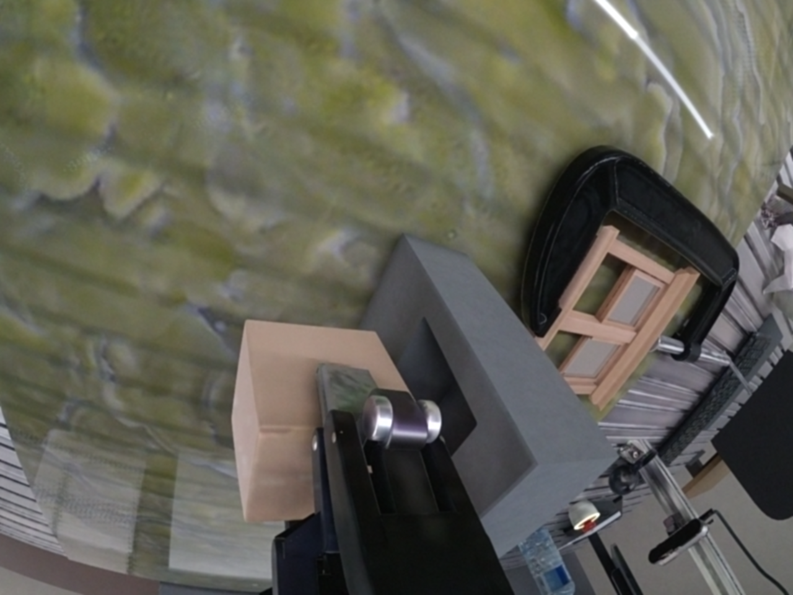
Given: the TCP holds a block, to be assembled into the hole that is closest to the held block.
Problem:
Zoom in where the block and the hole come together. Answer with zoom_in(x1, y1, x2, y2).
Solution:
zoom_in(190, 215, 570, 595)
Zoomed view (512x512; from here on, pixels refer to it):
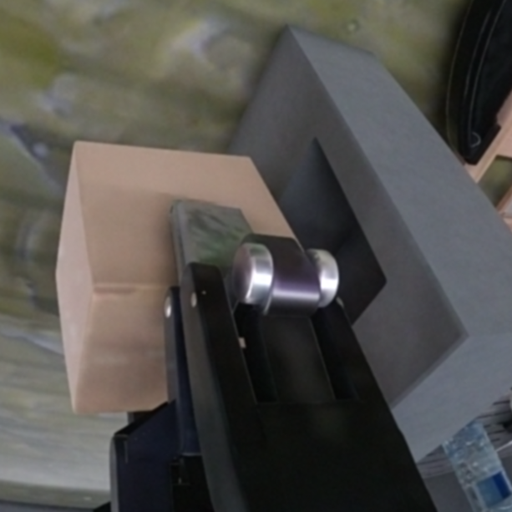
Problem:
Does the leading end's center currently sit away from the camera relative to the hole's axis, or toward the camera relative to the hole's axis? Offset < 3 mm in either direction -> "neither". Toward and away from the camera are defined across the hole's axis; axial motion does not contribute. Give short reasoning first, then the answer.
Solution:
Leading end at [251, 279], hole at [299, 271]
Gap along the axis ≈ 7.2 mm
Pushed straight in, it lands at [270, 280]
Its miss has a component of 27.9 px away from the camera
Scale that way ≈ 1.43 px/mm
Offset = 27.9 / 1.43 = 19.5 mm
Final answer: away
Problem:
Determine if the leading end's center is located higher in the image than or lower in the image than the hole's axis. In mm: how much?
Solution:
lower, 4.1 mm
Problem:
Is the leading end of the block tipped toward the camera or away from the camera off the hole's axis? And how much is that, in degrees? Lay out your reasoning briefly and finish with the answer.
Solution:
Leading end at [251, 279]
50 mm back along its center line: [104, 279]
If it were straight, that would be at [104, 260]
The difference has a component of 1.1 px toward the camera
At about 0.51 px/mm, that's 1.1 / 0.51 = 2.2 mm
Its tail end leans asin(2.2 / 50) = 3° that way, so its leading end points away from the camera
Final answer: away, 3 degrees
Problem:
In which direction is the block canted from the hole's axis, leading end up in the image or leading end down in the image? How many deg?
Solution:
up, 7 degrees
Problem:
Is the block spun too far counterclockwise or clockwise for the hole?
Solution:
Counterclockwise
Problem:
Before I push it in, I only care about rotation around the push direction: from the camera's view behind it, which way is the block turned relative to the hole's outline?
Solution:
Counterclockwise
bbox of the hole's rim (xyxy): [244, 135, 387, 404]
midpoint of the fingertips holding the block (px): [171, 282]
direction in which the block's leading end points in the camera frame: [0.87, 0.11, 0.48]
